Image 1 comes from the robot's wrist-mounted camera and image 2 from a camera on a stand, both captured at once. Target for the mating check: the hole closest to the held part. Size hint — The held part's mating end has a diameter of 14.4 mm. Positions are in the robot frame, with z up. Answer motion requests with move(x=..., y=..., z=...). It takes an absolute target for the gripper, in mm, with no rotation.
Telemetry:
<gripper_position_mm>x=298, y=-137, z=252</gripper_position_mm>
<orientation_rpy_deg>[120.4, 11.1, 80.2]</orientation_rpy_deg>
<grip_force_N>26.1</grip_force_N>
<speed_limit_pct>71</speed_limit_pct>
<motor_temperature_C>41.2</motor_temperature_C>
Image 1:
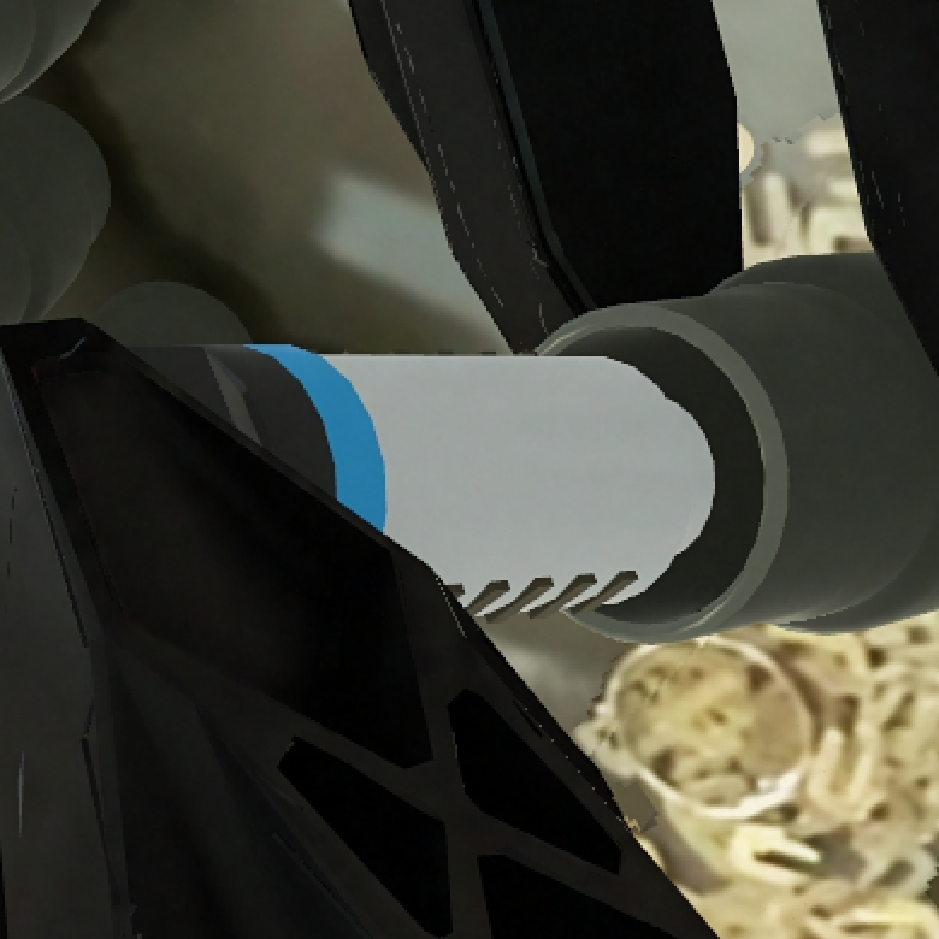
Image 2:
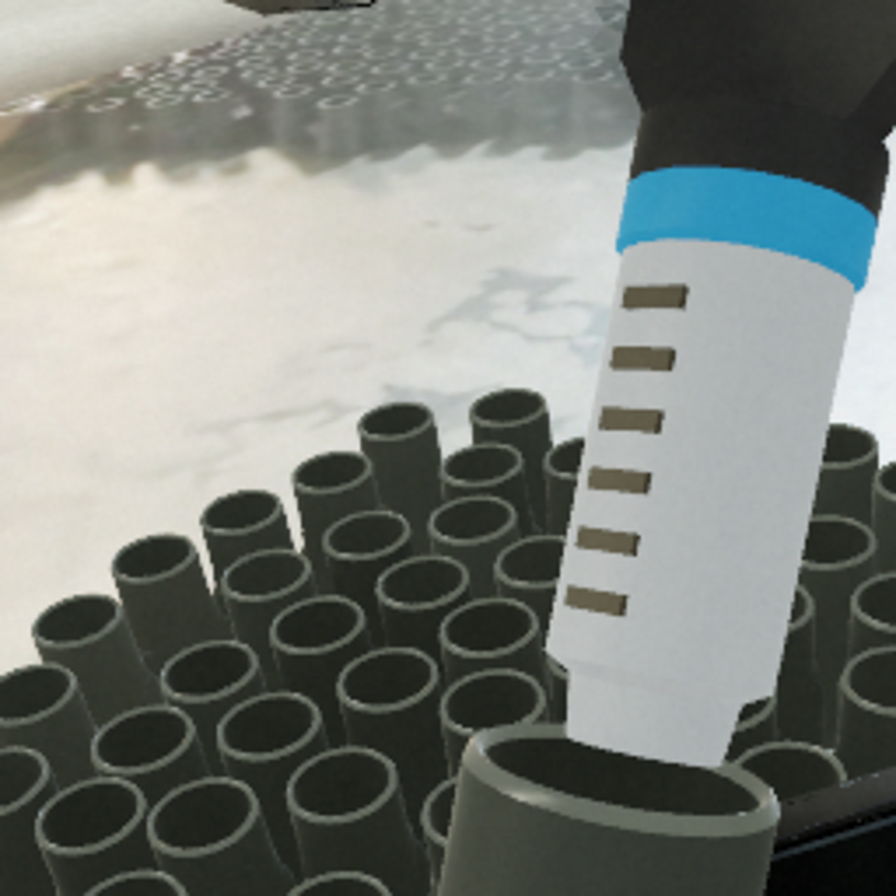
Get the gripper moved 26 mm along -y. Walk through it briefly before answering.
Now at x=298, y=-137, z=252
Move by x=0, y=-26, z=0
x: 298 + 0 = 298
y: -137 - 26 = -163
z: 252 + 0 = 252
Answer: move(x=298, y=-163, z=252)

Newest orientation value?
[120.4, 11.1, 80.2]
